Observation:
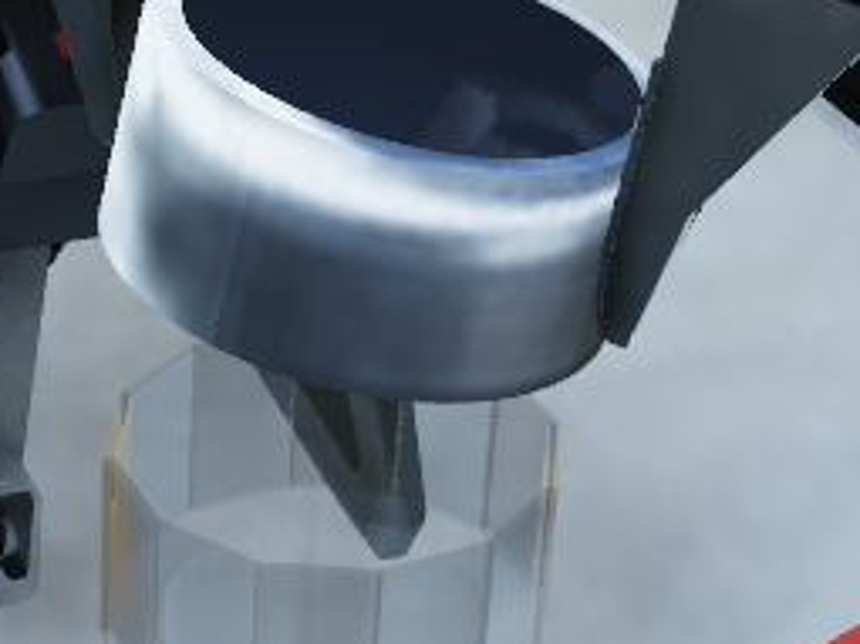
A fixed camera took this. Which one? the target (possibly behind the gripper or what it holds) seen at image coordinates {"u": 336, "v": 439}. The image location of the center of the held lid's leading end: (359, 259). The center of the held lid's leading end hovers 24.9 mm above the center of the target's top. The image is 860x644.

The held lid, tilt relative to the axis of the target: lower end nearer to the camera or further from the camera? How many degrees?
Nearer, 1°

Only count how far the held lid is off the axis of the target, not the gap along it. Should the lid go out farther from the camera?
No

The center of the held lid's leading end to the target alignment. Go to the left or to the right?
Left

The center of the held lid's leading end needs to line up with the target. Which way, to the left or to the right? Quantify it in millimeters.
Left, 1.5 mm

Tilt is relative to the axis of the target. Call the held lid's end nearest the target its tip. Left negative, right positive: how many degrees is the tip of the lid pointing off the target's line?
-9°

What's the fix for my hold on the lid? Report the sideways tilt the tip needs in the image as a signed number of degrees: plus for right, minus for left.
9°

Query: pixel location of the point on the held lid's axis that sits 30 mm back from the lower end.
(414, 51)

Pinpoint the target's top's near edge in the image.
(326, 577)

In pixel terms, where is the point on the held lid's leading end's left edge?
(100, 206)

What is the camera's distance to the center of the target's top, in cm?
35.3 cm

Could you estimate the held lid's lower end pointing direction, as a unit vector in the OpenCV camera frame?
[-0.27, 0.88, 0.38]

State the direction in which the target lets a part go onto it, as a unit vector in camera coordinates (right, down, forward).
[-0.11, 0.89, 0.43]

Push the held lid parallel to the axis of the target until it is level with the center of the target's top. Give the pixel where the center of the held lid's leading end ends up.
(348, 423)

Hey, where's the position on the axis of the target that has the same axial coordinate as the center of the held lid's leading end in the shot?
(347, 274)
